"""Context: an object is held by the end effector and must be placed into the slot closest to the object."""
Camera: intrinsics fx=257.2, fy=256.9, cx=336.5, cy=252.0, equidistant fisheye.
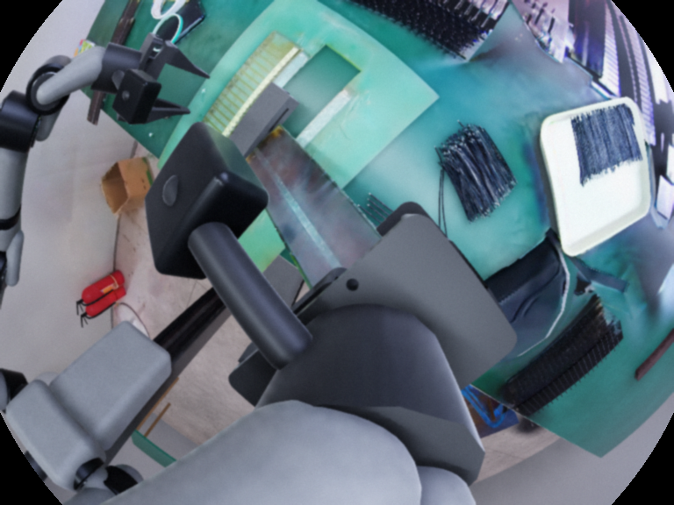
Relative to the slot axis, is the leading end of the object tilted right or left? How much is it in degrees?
Right, 2°
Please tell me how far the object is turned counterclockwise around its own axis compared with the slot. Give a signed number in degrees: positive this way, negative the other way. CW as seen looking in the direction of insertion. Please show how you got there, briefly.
Across its leading end, its midline runs from (242, 164) to (280, 124)
Matched to the slot, that would run from (245, 166) to (277, 121)
So it's rolled about 10° clockwise
So: -10
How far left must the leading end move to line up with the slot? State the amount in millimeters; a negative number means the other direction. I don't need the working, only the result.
-19.8
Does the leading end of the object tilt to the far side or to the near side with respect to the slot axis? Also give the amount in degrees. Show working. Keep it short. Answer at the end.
If it were straight, the object would be seen about 47° from end-on
It's seen about 31° from end-on
Its tail end leans 47 - 31 = 16° to the near side, so its leading end points to the far side
So: Far side, 16°
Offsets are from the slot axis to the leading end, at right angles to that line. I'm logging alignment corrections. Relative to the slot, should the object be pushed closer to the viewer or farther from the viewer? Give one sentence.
It should be pushed closer to the viewer.
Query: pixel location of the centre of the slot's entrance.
(270, 130)
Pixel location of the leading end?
(260, 144)
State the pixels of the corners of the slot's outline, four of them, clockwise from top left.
(287, 107), (289, 109), (254, 153), (252, 152)
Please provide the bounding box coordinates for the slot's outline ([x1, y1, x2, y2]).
[252, 107, 289, 153]
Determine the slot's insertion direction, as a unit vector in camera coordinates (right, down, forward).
[-0.62, -0.75, 0.23]
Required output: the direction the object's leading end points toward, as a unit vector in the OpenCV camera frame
[-0.50, -0.71, 0.49]
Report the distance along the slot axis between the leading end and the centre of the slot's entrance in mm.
0.7 mm
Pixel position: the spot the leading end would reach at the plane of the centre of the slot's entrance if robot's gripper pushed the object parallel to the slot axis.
(260, 143)
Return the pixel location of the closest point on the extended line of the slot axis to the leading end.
(270, 131)
